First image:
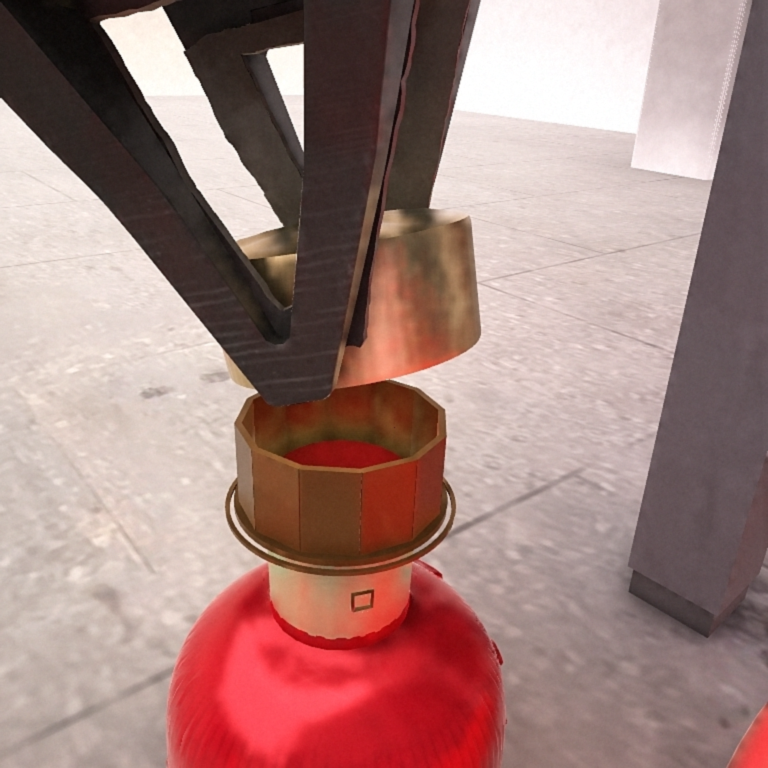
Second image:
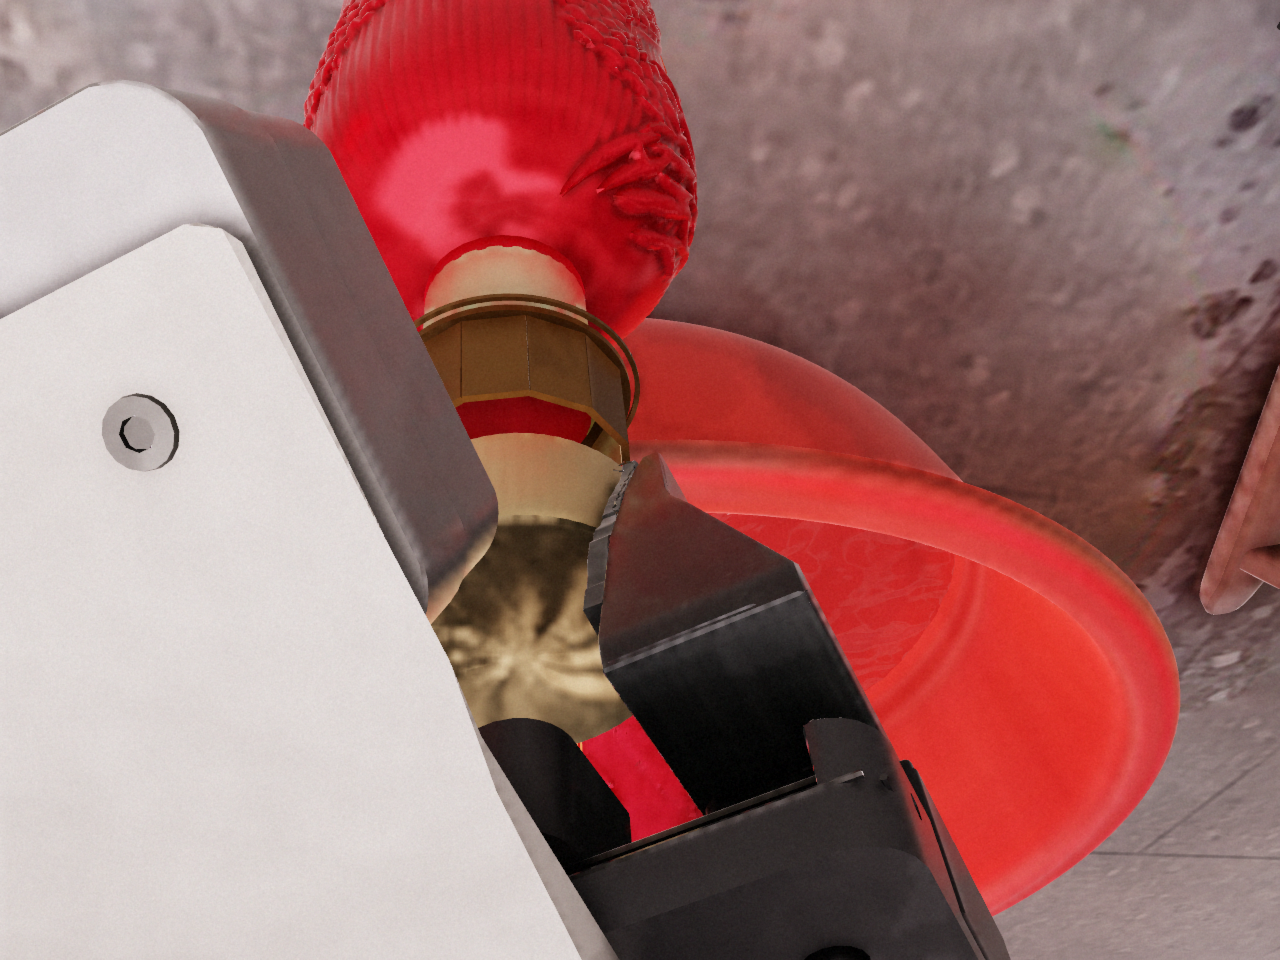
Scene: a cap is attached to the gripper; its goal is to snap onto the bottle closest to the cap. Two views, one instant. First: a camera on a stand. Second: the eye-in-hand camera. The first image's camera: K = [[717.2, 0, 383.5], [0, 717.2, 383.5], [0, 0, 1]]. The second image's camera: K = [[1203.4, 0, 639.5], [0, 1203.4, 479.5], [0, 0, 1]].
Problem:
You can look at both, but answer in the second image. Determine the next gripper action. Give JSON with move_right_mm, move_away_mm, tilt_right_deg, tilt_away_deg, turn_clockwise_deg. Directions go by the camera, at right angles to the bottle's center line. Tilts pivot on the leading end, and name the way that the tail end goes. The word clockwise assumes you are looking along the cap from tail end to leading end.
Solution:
{"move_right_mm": -0.7, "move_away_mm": -2.4, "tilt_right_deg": 0, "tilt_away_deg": 14, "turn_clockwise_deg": 0}
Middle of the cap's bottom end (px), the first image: (355, 351)
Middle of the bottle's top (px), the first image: (343, 415)
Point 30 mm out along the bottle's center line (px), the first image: (344, 268)
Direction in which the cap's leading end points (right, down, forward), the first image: [0.16, 0.95, 0.29]
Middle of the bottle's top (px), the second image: (512, 477)
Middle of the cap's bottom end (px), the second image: (518, 552)
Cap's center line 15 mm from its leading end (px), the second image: (520, 612)
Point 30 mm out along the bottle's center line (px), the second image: (516, 623)
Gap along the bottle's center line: 14 mm
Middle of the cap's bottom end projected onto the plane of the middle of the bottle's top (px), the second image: (516, 486)
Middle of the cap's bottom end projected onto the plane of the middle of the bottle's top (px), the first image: (354, 418)
